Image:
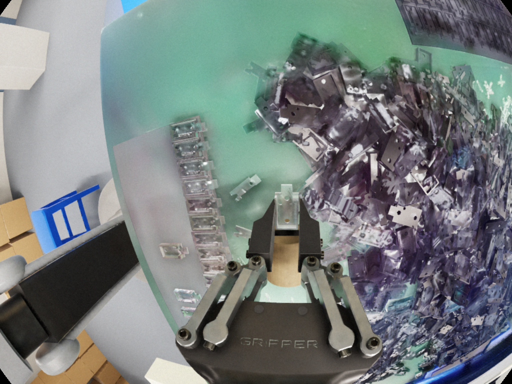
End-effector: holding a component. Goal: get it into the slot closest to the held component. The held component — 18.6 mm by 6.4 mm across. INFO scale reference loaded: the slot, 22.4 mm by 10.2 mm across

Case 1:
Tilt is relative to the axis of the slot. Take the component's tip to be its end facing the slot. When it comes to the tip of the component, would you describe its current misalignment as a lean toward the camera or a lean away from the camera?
Away
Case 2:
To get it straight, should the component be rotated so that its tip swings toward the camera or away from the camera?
Toward the camera
